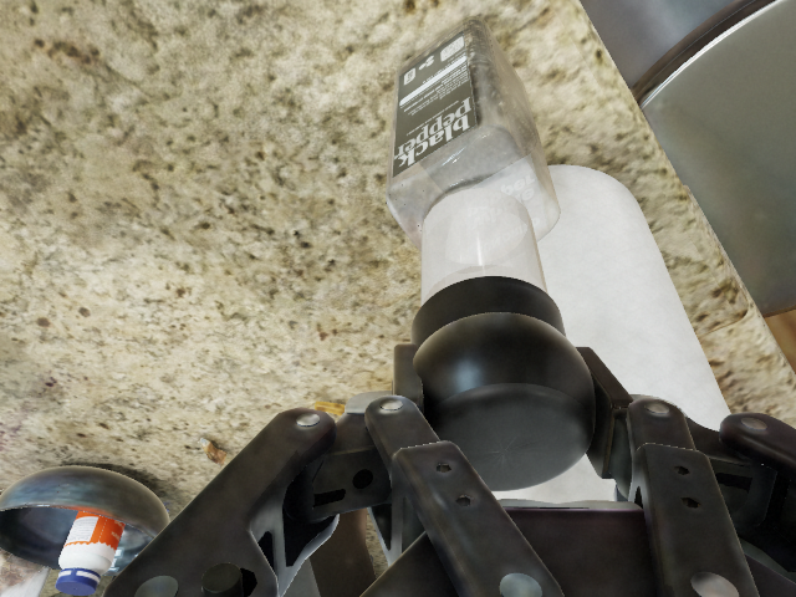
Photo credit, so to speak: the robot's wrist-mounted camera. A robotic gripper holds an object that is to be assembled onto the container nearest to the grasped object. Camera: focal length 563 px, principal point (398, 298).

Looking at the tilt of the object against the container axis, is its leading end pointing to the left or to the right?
left
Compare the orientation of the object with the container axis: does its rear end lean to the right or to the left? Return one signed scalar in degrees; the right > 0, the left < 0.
2
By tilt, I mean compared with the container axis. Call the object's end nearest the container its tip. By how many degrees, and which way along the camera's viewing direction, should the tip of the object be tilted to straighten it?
4° toward the camera
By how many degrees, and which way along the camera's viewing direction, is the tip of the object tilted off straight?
4° away from the camera
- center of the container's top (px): (484, 312)
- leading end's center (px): (485, 333)
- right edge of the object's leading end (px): (562, 324)
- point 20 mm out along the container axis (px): (489, 359)
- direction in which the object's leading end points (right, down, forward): [0.01, -0.65, 0.76]
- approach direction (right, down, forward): [0.03, -0.71, 0.71]
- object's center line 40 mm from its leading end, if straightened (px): (497, 446)
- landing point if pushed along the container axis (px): (483, 311)
